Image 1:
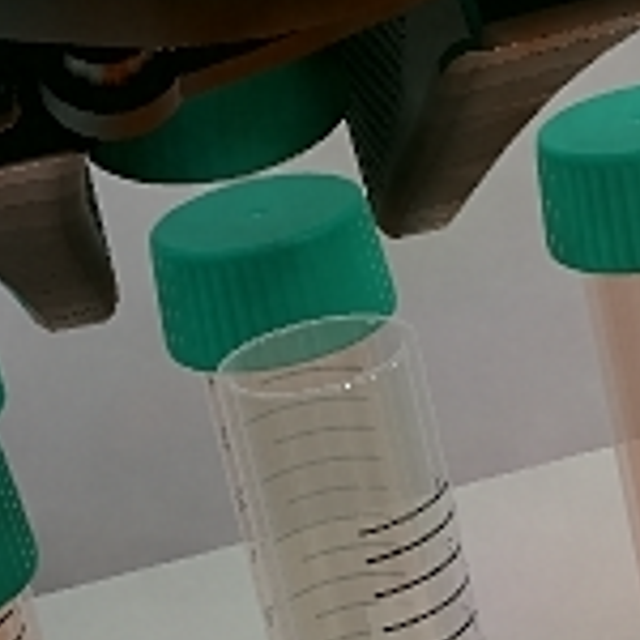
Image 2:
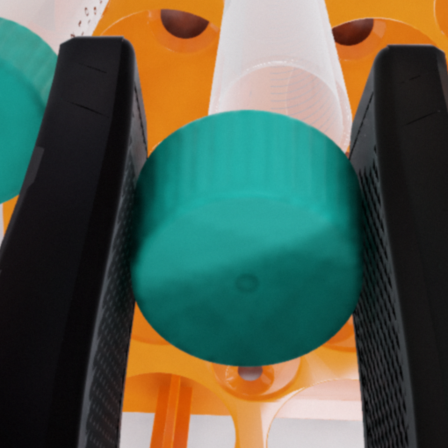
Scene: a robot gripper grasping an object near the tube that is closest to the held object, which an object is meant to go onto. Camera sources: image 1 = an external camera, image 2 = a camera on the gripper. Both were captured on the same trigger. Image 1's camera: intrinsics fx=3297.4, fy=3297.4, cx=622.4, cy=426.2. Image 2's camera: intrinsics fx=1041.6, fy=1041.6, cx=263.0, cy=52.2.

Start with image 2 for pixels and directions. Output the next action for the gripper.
Swing the object's rear end 11° nearer to the camera, pivoting on its leading end. Move the object 3.3 mm to the right. Then slide it straight on.
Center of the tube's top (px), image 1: x=316, y=355
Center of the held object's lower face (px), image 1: x=216, y=116
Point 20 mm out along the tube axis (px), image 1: x=262, y=121
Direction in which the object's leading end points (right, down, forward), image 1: [0.12, 0.82, 0.56]
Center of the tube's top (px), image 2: x=279, y=125
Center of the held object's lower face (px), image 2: x=248, y=204
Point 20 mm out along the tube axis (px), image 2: x=283, y=203
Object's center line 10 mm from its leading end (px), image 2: x=247, y=275
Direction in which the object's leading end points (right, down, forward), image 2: [0.00, -0.48, 0.88]
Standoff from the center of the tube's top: 21.1 mm
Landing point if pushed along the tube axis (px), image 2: x=250, y=121
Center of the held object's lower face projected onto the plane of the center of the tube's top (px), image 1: x=274, y=364
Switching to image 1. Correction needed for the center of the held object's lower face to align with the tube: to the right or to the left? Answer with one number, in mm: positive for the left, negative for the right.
-3.4
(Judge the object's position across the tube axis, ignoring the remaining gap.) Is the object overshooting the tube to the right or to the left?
left
